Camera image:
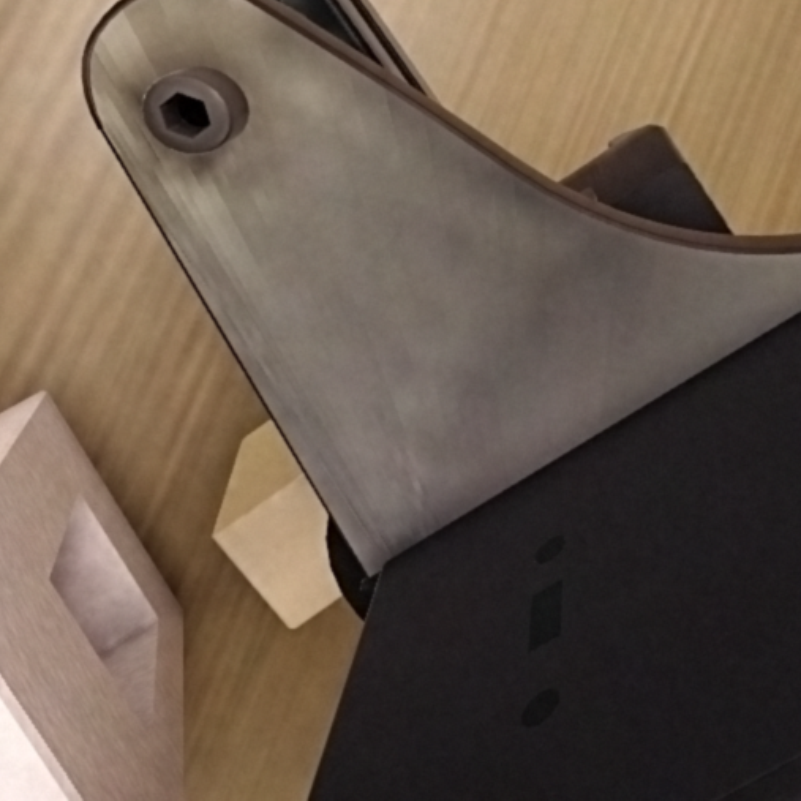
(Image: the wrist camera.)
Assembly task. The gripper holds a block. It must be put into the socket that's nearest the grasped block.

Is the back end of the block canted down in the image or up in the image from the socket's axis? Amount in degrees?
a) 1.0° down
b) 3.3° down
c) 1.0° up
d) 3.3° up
d
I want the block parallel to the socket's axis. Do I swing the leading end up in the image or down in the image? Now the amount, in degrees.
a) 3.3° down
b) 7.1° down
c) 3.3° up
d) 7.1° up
c
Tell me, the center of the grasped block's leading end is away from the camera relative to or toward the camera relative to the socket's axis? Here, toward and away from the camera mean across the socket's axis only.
away
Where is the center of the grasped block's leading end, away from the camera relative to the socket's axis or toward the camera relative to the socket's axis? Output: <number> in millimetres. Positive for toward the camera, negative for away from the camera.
-3
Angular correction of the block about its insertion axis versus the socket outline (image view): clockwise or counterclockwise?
clockwise
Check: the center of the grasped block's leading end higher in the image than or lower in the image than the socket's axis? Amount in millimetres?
lower, 2 mm
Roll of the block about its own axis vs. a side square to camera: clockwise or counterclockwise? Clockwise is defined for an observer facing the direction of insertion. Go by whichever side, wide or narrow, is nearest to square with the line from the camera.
counterclockwise
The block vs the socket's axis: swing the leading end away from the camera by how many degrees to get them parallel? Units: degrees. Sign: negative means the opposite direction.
-14.5
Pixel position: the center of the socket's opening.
(111, 601)
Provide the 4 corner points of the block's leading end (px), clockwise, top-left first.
(241, 438), (307, 519), (290, 634), (209, 539)
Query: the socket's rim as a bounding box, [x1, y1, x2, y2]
[48, 490, 158, 739]
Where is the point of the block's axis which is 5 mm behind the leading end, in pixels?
(297, 504)
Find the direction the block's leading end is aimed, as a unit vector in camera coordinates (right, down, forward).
[-0.82, 0.57, -0.04]
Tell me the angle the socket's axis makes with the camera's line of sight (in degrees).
78.3°
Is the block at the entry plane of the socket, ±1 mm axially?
no
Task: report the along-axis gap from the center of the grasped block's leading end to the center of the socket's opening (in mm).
18 mm
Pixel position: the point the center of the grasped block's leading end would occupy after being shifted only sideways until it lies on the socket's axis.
(253, 514)
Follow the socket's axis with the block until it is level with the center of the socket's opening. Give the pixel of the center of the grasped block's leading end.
(123, 614)
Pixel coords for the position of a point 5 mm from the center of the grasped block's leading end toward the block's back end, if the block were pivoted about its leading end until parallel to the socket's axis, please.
(300, 505)
